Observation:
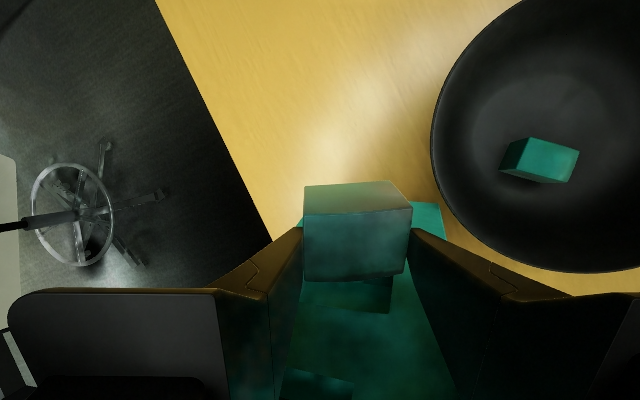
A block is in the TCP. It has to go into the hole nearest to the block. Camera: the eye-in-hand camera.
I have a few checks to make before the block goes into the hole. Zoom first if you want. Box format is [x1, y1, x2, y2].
[220, 150, 460, 390]
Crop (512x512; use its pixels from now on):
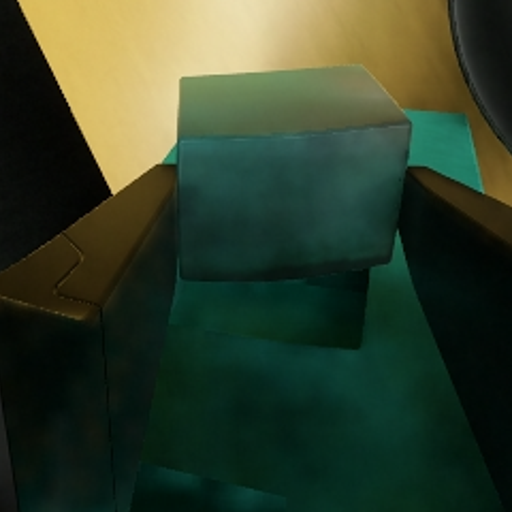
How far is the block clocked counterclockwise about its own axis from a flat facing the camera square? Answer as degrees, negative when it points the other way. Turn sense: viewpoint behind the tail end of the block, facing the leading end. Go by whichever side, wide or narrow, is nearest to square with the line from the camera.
10
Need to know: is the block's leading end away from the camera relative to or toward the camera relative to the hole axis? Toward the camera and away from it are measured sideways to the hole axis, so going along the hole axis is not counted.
toward
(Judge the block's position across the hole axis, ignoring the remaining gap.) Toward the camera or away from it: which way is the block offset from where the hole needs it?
Toward
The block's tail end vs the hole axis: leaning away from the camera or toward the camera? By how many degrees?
0°
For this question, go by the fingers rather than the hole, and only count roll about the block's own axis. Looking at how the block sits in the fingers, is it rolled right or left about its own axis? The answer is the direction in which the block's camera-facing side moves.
right
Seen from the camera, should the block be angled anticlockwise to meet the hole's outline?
No
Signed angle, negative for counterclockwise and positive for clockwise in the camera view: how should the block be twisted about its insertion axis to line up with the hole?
20°
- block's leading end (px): (275, 231)
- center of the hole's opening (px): (261, 273)
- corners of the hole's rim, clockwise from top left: (189, 213), (373, 237), (363, 358), (131, 316)
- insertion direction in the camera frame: [0.03, 0.92, 0.39]
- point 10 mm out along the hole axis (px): (261, 235)
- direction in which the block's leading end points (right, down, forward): [0.01, 0.92, 0.39]
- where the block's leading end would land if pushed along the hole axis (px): (274, 288)
